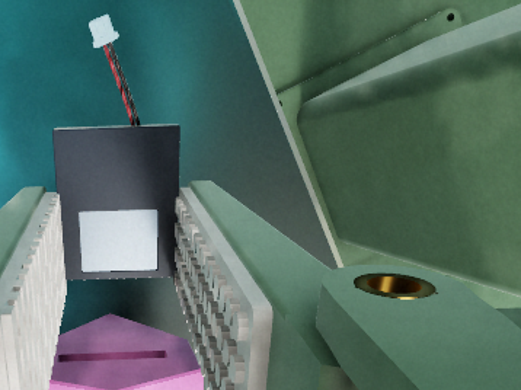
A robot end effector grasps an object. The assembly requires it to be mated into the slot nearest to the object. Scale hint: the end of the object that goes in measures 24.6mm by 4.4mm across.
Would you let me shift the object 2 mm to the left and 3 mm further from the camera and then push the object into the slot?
No. Tilt the object's rear end 8.6° further from the camera, pivoting on its leading end. Then make that move, and guide it straight in.

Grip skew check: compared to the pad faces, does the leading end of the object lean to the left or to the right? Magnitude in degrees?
Left, 0.1°

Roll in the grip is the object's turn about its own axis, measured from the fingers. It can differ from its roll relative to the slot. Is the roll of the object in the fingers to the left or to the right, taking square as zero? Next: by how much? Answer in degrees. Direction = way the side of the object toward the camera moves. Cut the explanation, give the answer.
Left, 0.7°
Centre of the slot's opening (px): [112, 356]
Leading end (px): [119, 275]
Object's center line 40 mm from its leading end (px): [114, 72]
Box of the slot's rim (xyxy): [56, 350, 168, 362]
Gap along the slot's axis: 20 mm
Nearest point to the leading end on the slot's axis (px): [108, 273]
